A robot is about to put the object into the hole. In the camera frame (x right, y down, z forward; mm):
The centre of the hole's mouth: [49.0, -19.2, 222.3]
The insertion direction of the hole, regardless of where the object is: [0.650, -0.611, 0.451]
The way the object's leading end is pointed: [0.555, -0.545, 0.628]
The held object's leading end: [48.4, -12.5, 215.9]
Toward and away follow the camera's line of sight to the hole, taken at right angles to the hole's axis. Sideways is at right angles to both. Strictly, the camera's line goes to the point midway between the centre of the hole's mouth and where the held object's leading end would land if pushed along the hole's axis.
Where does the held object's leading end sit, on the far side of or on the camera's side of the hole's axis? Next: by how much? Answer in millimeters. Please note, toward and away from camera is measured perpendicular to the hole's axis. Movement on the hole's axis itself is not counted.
2.8 mm to the camera's side
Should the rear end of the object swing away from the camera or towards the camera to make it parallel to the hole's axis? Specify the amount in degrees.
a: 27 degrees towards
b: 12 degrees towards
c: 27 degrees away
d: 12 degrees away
d
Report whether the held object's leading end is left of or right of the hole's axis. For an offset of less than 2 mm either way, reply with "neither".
right
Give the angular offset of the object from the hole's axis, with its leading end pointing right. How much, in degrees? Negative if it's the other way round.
-2
